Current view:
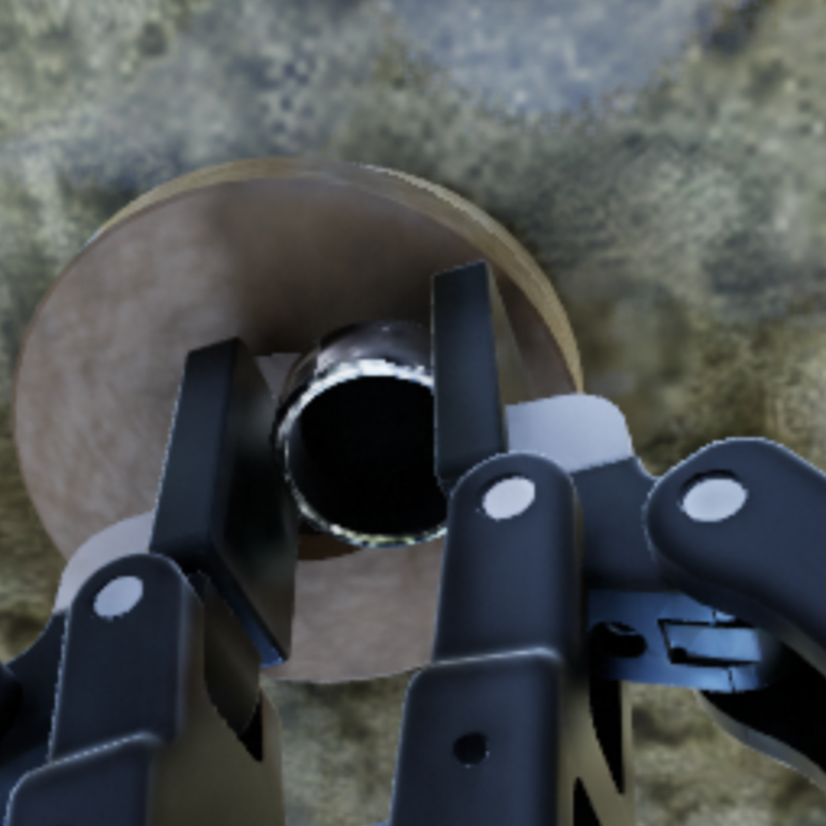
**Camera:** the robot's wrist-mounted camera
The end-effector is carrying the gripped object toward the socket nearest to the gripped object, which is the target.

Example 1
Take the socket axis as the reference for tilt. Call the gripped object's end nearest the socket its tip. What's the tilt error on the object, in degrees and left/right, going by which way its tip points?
3° left

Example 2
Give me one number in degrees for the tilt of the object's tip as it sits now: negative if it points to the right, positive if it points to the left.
+3°

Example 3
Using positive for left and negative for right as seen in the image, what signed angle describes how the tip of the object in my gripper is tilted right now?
3°

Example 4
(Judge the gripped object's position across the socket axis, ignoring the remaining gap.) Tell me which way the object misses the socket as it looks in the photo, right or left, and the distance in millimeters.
Right, 10.1 millimeters

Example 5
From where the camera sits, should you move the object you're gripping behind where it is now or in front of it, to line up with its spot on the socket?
Behind
